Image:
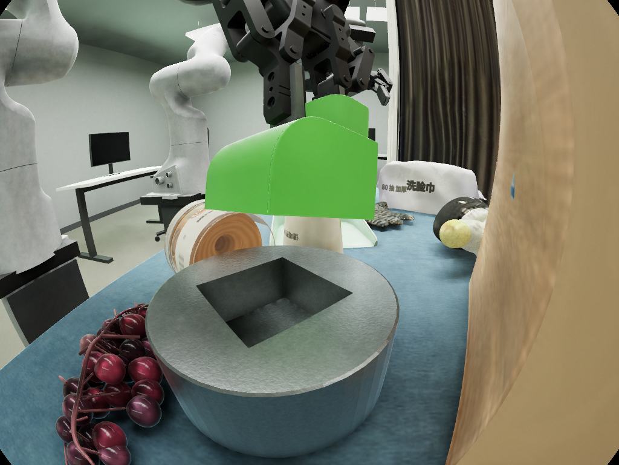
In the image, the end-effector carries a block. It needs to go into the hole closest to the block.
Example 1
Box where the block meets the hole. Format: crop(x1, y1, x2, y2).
crop(110, 70, 470, 430)
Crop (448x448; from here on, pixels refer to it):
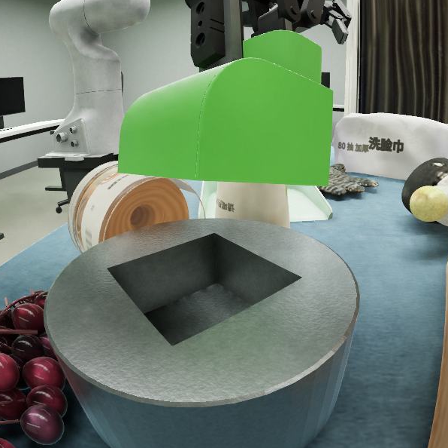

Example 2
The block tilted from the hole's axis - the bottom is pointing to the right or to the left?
left

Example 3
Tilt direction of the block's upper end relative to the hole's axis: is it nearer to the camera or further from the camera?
further

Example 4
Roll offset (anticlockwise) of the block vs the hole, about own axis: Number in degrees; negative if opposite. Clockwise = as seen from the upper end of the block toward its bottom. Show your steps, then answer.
Across its bottom, its midline runs from [147, 175] to [271, 181]
Matched to the hole, that would run from [146, 175] to [272, 181]
So it's rolled about 1° anticlockwise
=> 1

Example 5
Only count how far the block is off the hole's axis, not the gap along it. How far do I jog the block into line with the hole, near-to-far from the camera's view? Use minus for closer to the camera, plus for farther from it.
-2.4 mm

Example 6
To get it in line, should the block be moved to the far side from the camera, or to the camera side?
To the camera side, 2.4 mm.
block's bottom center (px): [218, 178]
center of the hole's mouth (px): [198, 274]
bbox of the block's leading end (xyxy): [117, 172, 328, 186]
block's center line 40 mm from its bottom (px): [226, 78]
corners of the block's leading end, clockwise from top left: [117, 172], [229, 177], [328, 186], [198, 180]
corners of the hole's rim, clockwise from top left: [106, 268], [214, 232], [302, 277], [172, 346]
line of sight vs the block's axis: 89°
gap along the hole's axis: 41.0 mm
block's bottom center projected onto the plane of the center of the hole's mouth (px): [222, 270]
